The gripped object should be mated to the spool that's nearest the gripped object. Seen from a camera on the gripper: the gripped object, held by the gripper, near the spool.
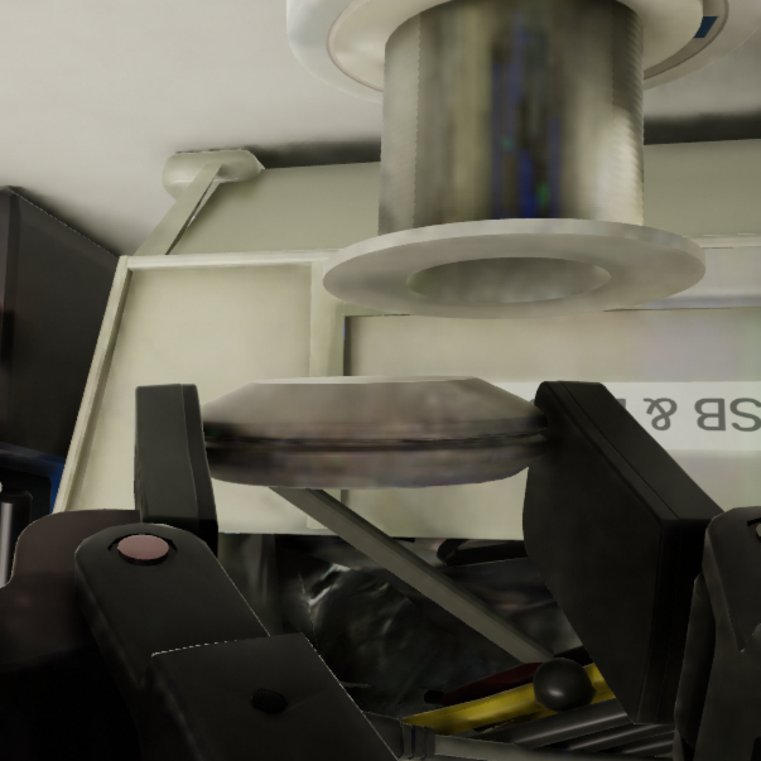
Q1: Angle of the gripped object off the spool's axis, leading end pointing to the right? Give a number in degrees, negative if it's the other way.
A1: -2
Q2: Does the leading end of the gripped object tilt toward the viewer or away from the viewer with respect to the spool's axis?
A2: toward
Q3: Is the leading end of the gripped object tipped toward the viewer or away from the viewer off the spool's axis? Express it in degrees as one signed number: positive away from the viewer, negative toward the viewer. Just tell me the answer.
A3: -11
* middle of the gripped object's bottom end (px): (360, 379)
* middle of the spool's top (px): (505, 282)
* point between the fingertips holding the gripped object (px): (363, 457)
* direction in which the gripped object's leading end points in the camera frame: [-0.02, -1.00, -0.02]
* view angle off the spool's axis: 77°
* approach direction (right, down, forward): [0.05, -0.98, 0.17]
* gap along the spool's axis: 12.1 mm
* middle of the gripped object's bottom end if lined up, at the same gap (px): (504, 383)
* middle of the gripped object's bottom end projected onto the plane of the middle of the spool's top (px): (363, 279)
